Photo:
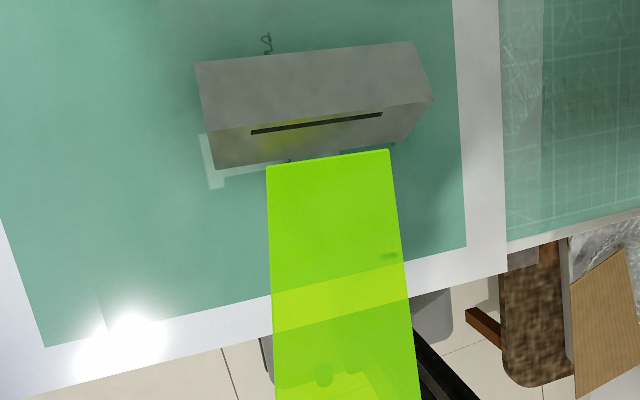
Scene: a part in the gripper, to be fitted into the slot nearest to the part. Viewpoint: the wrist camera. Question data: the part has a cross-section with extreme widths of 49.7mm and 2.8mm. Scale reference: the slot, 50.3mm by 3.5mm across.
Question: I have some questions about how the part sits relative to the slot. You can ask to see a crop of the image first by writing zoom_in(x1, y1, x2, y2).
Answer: zoom_in(170, 0, 550, 380)
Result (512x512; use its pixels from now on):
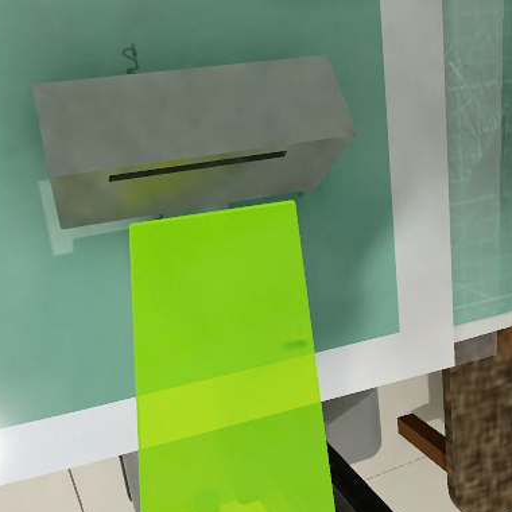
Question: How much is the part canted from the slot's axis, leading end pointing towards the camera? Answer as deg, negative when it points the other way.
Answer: 0.8
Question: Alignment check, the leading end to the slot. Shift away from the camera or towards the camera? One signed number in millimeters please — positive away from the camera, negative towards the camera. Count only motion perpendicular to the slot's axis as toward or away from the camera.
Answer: -15
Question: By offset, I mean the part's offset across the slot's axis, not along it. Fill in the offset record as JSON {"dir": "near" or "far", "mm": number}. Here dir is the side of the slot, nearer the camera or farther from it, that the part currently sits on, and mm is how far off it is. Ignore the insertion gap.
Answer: {"dir": "far", "mm": 15}
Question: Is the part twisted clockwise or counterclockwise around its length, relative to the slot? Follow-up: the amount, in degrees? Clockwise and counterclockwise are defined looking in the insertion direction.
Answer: counterclockwise, 21.2 deg
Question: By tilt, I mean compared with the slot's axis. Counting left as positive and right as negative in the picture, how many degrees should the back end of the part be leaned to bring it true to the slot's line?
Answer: -9.9°
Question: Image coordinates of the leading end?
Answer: (210, 213)
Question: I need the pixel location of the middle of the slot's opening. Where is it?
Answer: (200, 165)
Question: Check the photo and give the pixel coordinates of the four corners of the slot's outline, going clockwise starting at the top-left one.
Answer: (108, 175), (288, 150), (284, 156), (108, 182)
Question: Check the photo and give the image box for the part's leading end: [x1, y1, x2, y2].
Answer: [129, 199, 293, 226]
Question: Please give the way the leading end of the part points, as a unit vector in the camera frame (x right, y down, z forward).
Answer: [-0.07, -0.96, 0.26]
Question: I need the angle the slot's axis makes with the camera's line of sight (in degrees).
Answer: 62.6 deg
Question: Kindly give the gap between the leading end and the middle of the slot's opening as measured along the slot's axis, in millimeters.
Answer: 8 mm
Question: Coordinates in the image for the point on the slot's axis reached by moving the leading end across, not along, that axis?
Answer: (208, 191)
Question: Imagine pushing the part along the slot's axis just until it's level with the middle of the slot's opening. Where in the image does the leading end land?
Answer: (203, 189)
